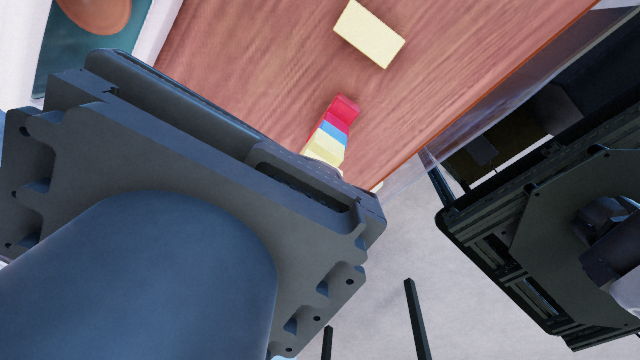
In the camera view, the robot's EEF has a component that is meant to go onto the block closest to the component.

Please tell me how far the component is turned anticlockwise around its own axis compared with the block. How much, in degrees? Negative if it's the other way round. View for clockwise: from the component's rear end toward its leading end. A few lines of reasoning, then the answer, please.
Across its leading end, its midline runs from [295, 164] to [332, 187]
Matched to the block, that would run from [296, 164] to [331, 188]
So it's rolled about 2° anticlockwise
Answer: 2

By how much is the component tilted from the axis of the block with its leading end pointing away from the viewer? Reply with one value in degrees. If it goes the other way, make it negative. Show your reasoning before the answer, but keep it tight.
Leading end at [314, 176]
10 mm back along its center line: [312, 182]
If it were straight, that would be at [312, 183]
The difference has a component of 1.4 px toward the viewer
At about 1.31 px/mm, that's 1.4 / 1.31 = 1.1 mm
Its rear end leans asin(1.1 / 10) = 6° that way, so its leading end points away from the viewer
Answer: 6

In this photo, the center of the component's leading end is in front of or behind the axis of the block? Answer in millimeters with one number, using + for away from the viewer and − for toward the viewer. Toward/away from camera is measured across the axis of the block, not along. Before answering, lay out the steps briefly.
Leading end at [314, 176], block at [317, 164]
Gap along the axis ≈ 29.3 mm
Pushed straight on, it lands at [319, 159]
Its miss has a component of 5.3 px toward the viewer
Scale that way ≈ 1.14 px/mm
Offset = 5.3 / 1.14 = 4.6 mm
Answer: -4.6
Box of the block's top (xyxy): [292, 138, 344, 187]
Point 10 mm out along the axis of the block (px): [316, 169]
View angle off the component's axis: 23 degrees
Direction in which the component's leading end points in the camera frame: [0.10, -0.38, 0.92]
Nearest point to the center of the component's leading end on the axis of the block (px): [312, 182]
